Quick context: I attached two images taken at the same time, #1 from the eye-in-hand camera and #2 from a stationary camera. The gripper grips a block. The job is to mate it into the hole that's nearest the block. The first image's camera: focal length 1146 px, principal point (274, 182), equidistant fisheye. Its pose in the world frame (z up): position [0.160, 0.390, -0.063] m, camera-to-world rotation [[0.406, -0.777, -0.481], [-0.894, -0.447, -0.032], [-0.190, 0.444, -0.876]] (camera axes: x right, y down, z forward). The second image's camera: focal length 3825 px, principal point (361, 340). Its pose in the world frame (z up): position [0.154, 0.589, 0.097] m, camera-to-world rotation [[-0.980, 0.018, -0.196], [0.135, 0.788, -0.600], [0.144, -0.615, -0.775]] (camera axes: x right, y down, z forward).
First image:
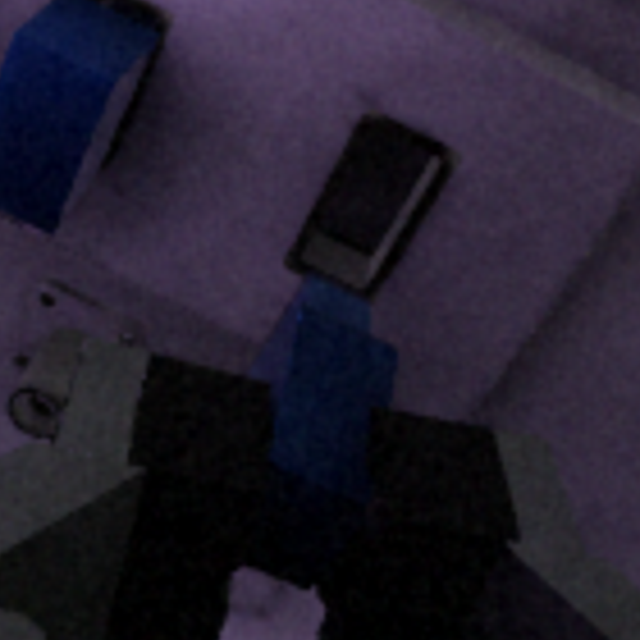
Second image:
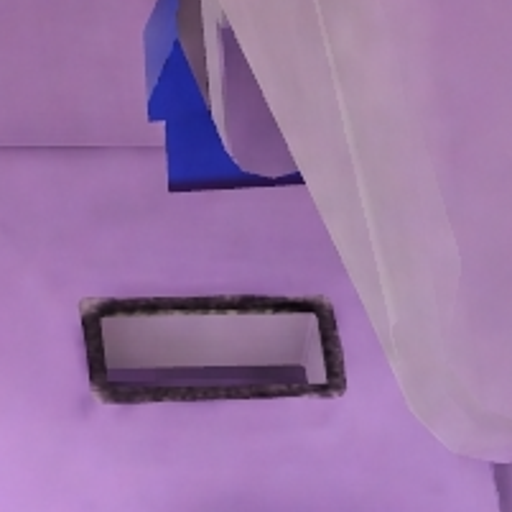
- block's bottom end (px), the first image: (293, 355)
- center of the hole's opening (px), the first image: (368, 213)
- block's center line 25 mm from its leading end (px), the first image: (290, 523)
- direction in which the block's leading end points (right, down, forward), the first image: [0.02, -0.38, 0.92]
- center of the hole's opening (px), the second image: (214, 347)
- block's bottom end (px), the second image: (270, 162)
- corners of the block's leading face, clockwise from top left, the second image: (165, 144), (370, 130), (376, 181), (168, 195)
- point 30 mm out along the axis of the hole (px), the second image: (253, 134)
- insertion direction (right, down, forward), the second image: [-0.14, 0.62, 0.78]
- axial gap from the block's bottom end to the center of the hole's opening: 30 mm
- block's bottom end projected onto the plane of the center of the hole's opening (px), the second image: (229, 376)
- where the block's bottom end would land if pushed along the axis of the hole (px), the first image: (338, 207)

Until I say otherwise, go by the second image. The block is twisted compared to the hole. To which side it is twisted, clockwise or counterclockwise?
Clockwise

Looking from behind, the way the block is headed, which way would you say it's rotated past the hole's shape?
Clockwise.

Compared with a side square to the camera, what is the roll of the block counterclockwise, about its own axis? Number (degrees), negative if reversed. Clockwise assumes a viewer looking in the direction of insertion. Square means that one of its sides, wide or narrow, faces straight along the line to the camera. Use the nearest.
2

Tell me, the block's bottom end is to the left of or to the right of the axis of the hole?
right

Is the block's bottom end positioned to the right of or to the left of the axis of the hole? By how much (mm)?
right, 2 mm

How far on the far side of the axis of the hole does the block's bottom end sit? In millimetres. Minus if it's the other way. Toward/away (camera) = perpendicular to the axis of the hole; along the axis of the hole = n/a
-3

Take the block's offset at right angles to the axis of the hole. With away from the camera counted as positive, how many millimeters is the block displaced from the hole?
-3 mm

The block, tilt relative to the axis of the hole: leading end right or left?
right

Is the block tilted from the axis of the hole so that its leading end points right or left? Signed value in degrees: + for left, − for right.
-10

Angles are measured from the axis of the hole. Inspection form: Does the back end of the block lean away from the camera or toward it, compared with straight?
The back end leans 5° away from the camera.

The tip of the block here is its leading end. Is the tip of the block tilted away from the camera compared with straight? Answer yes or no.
no
